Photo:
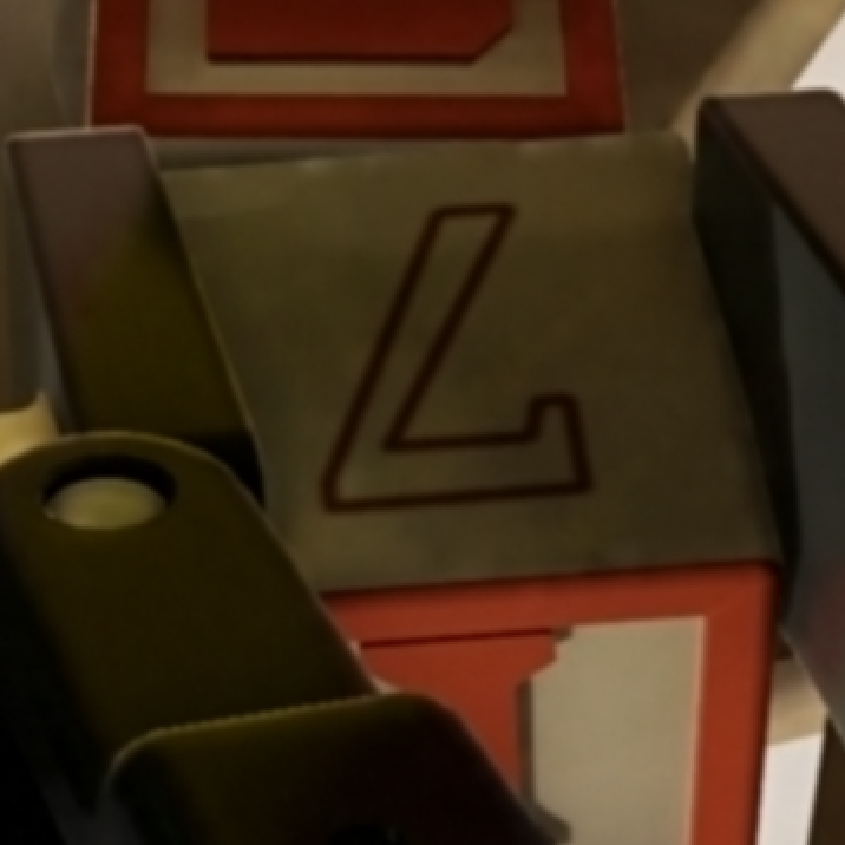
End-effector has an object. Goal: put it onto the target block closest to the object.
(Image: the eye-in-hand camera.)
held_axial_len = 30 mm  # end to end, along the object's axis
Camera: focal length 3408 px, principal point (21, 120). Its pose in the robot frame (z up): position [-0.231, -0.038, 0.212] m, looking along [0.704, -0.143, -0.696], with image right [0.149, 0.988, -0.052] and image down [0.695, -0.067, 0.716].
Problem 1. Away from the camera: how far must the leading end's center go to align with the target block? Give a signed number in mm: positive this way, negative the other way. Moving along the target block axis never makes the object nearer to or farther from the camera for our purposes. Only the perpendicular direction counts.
+2.1

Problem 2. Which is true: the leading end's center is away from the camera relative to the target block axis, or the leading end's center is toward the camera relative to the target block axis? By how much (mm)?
Toward, 2.1 mm

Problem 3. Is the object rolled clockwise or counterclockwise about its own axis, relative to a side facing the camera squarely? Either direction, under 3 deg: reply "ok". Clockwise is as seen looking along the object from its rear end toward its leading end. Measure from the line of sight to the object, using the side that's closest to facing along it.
Clockwise

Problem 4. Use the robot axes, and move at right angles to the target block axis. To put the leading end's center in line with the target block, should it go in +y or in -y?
-y

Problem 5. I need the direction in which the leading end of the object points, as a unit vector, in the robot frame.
[0.02, -0.08, -1.00]

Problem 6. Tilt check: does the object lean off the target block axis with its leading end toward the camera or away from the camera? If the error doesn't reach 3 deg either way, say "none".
none

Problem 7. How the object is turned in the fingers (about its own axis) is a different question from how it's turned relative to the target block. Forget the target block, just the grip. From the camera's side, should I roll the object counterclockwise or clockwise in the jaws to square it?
clockwise

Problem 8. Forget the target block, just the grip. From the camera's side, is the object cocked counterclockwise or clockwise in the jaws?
counterclockwise

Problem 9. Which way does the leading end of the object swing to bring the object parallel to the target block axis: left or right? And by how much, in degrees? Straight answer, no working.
Right, 4 deg

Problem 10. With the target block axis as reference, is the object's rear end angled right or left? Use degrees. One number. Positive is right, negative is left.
+4

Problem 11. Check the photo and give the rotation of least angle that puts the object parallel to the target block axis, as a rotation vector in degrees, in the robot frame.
[4, 1, 0]

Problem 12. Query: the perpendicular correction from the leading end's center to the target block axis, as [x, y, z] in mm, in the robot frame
[1.9, -3.6, 0.0]

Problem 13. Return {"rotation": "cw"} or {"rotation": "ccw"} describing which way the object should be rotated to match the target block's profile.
{"rotation": "cw"}
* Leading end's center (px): (412, 329)
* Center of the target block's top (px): (350, 315)
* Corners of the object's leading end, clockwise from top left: (128, 164), (688, 119), (668, 478), (165, 517)
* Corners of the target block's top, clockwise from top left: (82, 132), (634, 134), (593, 481), (99, 475)
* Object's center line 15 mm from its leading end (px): (440, 536)
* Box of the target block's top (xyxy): [82, 132, 634, 481]
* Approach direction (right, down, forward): [0.05, -0.72, 0.70]
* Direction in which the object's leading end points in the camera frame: [-0.02, -0.69, 0.72]
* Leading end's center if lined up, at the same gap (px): (351, 355)
